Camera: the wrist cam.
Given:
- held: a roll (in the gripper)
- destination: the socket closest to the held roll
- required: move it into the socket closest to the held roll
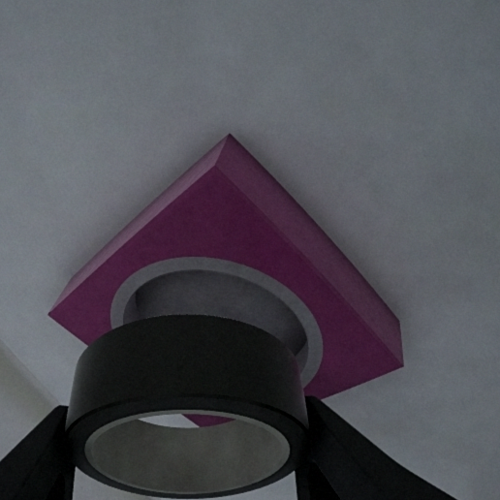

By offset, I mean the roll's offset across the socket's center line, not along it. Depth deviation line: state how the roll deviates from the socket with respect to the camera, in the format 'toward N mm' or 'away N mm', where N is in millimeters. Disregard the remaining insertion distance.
toward 12 mm
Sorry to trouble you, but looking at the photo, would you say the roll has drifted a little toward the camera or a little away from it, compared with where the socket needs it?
toward
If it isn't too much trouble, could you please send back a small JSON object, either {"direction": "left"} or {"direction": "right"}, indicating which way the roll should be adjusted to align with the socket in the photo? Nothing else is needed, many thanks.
{"direction": "right"}
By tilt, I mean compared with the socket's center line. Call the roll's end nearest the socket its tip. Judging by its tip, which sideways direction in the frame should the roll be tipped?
Right
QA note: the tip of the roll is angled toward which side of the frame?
Left
